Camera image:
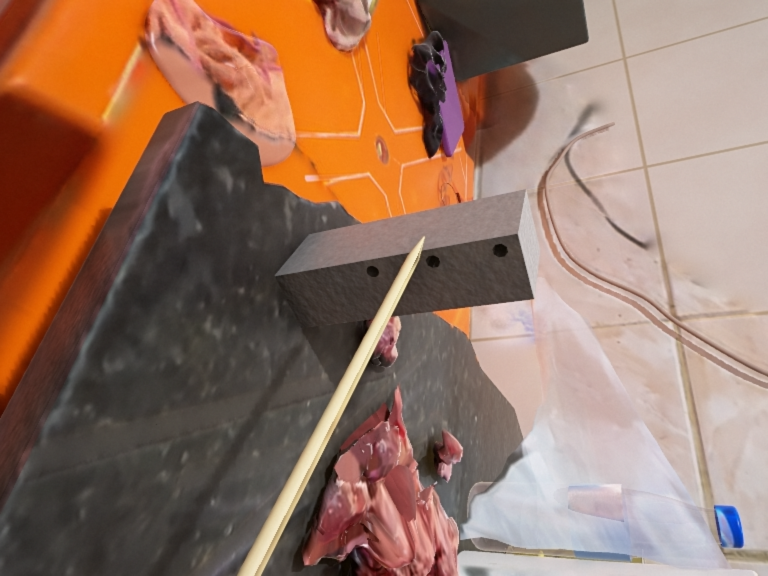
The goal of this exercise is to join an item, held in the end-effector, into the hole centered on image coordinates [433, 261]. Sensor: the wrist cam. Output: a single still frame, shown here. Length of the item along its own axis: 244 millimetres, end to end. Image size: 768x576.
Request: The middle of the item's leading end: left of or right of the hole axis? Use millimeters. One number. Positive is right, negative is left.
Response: -7.5

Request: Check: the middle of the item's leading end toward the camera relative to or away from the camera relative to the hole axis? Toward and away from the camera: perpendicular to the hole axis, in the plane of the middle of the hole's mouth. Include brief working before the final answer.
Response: Leading end at (424, 237), hole at (433, 261)
Gap along the axis ≈ 1.0 mm
Pushed straight in, it lands at (424, 235)
Its miss has a component of 20.2 px toward the camera
Scale that way ≈ 2.04 px/mm
Offset = 20.2 / 2.04 = 9.9 mm
=> toward

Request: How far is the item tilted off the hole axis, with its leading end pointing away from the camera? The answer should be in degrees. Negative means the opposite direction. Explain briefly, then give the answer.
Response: If it were straight, the item would be seen about 31° from end-on
It's seen about 36° from end-on
Its tail end leans 36 - 31 = 5° away from the camera, so its leading end points toward the camera
=> -5

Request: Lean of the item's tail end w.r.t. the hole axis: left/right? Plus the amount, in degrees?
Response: left, 1°
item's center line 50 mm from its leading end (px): (383, 314)
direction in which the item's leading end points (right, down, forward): [0.33, -0.60, 0.73]
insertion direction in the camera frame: [0.28, -0.55, 0.79]
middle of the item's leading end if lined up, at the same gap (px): (432, 262)
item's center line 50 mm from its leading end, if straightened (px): (390, 307)
